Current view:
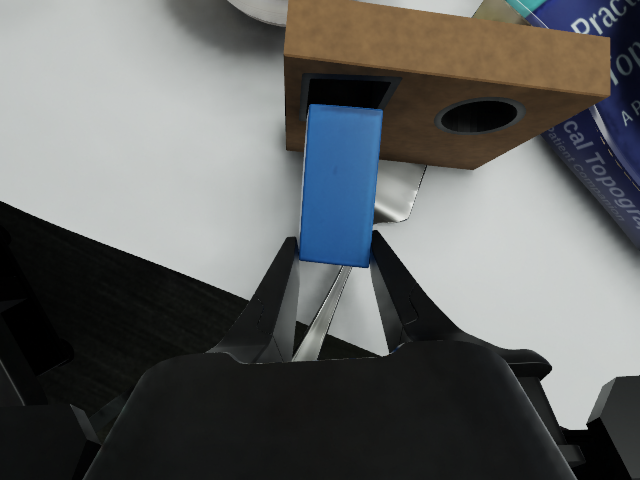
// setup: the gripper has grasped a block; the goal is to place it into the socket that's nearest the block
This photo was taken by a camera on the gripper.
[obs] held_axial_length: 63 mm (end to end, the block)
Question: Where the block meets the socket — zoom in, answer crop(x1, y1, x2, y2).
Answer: crop(180, 0, 470, 290)
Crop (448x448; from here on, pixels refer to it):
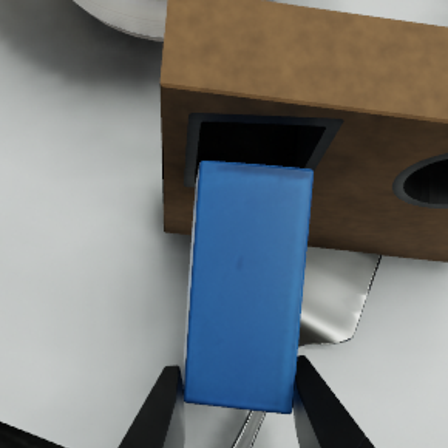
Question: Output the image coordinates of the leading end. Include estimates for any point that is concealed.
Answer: (248, 177)
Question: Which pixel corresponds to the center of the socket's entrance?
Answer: (252, 157)
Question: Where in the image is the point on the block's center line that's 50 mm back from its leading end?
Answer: (233, 354)
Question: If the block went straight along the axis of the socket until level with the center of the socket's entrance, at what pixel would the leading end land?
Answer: (249, 162)
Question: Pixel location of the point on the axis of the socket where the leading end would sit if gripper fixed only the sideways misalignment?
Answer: (251, 173)
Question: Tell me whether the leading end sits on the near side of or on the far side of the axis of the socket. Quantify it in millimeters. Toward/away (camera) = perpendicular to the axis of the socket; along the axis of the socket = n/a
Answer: Far side, 2.9 mm
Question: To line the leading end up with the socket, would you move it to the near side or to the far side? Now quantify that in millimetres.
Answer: Near side, 2.9 mm
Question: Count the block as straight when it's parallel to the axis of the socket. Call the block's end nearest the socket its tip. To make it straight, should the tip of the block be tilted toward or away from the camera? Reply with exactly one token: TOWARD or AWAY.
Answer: AWAY
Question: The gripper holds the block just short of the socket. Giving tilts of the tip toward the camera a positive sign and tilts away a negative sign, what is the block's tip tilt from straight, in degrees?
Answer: +11°
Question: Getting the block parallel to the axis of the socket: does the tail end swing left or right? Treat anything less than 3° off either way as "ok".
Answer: ok
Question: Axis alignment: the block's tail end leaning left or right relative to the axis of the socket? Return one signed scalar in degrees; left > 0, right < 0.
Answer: +1
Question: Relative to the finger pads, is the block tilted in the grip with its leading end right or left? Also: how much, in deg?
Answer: Right, 9°
